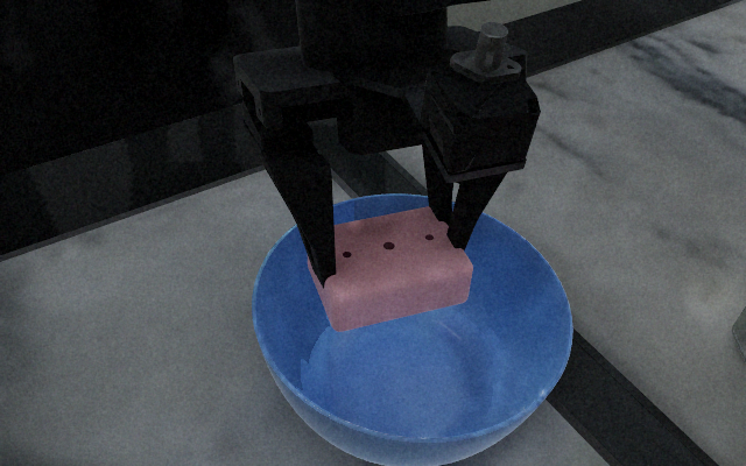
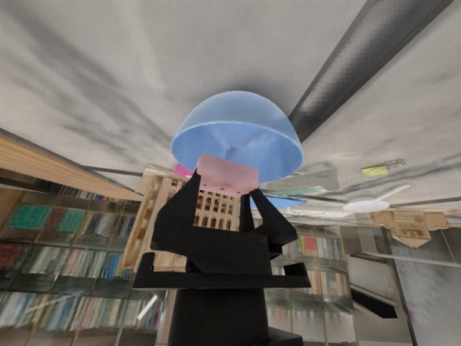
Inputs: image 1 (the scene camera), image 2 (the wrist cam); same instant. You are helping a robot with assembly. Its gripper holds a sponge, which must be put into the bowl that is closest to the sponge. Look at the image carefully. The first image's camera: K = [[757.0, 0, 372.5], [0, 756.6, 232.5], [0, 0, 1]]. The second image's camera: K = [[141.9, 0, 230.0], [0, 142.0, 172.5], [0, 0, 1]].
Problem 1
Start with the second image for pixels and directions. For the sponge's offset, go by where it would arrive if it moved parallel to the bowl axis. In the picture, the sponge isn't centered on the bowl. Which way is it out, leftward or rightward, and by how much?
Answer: Leftward, 11 mm
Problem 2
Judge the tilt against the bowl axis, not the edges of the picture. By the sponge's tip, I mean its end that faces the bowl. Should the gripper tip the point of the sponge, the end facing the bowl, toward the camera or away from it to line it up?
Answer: Toward the camera
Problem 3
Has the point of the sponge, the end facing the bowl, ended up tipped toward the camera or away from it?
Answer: Away from it
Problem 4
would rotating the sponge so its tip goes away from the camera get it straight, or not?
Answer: no
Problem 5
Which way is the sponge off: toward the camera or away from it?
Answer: Toward the camera, 7 mm.
